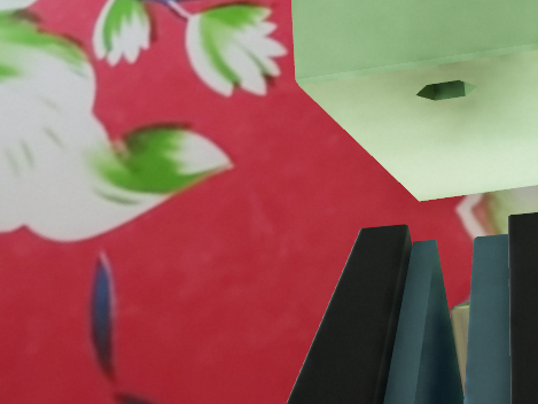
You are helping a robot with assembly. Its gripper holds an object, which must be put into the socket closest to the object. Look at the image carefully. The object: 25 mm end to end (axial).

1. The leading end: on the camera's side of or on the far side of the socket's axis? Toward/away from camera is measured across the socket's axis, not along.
far side

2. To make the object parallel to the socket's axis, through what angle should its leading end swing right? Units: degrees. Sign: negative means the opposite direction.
1

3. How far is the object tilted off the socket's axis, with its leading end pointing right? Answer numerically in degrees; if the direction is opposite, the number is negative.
-1

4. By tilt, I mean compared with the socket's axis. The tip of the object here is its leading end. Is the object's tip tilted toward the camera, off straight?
Yes.

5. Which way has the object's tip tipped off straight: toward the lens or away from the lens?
Toward the lens, by 14°.

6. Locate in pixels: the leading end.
(472, 304)

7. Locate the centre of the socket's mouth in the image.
(446, 90)

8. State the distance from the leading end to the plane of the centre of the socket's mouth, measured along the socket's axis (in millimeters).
21 mm

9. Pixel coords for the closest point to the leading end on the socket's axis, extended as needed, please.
(470, 301)

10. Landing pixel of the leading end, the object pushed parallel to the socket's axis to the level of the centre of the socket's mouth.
(450, 103)
